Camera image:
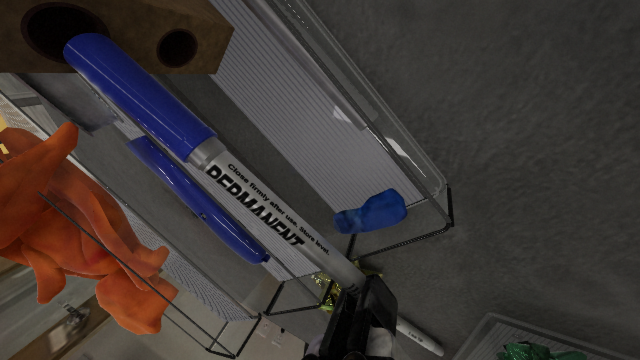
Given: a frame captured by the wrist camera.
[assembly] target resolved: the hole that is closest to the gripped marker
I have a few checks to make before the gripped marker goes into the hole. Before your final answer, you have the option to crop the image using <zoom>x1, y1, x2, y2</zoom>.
<zoom>0, 0, 260, 260</zoom>
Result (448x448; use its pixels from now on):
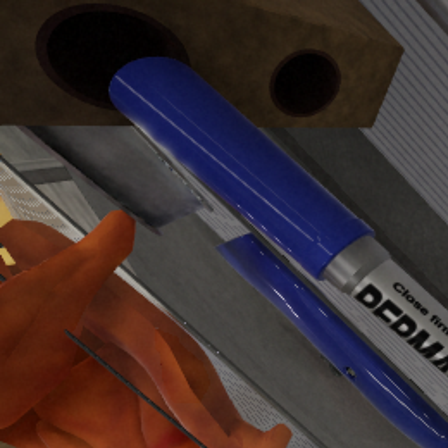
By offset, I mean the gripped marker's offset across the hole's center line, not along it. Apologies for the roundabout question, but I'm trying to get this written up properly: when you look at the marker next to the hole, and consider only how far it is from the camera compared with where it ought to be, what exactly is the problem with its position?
It's too far from the camera
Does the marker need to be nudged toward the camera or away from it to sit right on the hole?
Toward it
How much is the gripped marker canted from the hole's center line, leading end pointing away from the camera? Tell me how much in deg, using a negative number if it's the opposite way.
-9
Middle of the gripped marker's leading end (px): [155, 88]
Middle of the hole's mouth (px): [123, 63]
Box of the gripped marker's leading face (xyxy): [105, 54, 197, 118]
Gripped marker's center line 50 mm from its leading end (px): [357, 264]
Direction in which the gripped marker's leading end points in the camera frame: [-0.68, -0.69, -0.26]
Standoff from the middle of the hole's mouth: 5 mm
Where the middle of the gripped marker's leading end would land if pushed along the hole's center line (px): [136, 70]
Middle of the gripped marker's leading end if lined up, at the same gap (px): [143, 81]
